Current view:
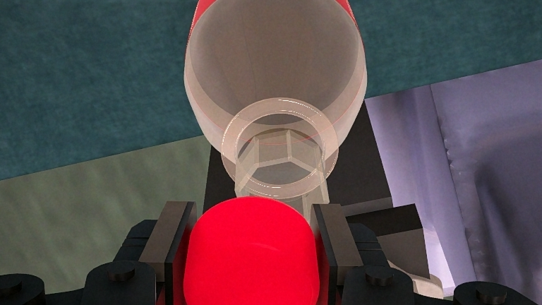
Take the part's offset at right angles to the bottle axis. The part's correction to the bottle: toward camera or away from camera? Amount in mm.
Toward camera, 3 mm.
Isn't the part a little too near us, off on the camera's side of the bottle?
No
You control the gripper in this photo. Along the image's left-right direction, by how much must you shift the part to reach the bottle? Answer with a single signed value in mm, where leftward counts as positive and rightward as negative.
-7 mm
